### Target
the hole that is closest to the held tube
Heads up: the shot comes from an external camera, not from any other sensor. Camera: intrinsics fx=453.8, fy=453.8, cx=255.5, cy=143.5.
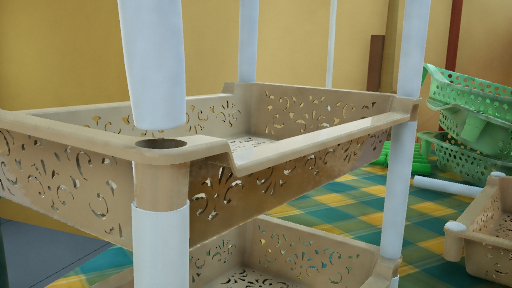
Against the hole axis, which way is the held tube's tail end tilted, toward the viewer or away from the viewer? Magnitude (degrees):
toward, 5°
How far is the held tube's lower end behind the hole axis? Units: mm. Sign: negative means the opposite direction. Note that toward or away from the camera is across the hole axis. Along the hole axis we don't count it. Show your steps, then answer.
Lower end at (160, 123), hole at (161, 143)
Gap along the axis ≈ 7.0 mm
Pushed straight in, it lands at (160, 146)
Its miss has a component of 2.7 px toward the viewer
Scale that way ≈ 0.67 px/mm
Offset = 2.7 / 0.67 = 4.0 mm
Final answer: -4.0
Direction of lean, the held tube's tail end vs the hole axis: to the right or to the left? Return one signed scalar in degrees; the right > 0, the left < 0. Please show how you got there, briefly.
Lower end at (160, 123)
30 mm back along its center line: (151, 20)
If it were straight, that would be at (159, 20)
The difference has a component of 7.8 px to the left
At about 3.61 px/mm, that's 7.8 / 3.61 = 2.2 mm
Its tail end leans asin(2.2 / 30) = 4° that way, so its lower end points to the right
Final answer: -4
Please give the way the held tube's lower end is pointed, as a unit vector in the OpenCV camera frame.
[0.02, 0.95, 0.30]
